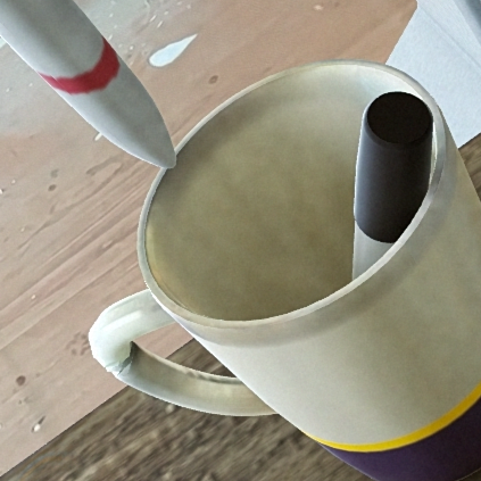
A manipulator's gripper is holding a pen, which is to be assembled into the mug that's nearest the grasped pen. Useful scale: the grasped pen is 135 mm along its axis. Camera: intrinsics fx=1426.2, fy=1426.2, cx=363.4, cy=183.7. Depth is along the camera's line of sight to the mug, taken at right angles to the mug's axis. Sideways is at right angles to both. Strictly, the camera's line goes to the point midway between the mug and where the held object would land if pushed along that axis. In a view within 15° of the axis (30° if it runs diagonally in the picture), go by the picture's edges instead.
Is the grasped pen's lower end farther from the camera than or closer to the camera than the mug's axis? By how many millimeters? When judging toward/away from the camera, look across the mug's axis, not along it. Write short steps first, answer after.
Lower end at (173, 166), mug at (286, 186)
Gap along the axis ≈ 12.9 mm
Pushed straight in, it lands at (197, 197)
Its miss has a component of 44.0 px farther from the camera
Scale that way ≈ 2.63 px/mm
Offset = 44.0 / 2.63 = 16.7 mm
So: 16.7 mm farther
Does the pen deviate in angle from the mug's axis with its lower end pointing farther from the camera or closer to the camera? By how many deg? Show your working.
If it were straight, the pen would be seen about 51° from end-on
It's seen about 46° from end-on
Its top leans 51 - 46 = 5° closer to the camera, so its lower end points farther from the camera
So: 5° farther
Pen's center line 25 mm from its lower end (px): (121, 109)
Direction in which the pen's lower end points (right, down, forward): [0.39, 0.52, 0.76]
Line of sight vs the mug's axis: 47°
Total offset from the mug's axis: 25.9 mm
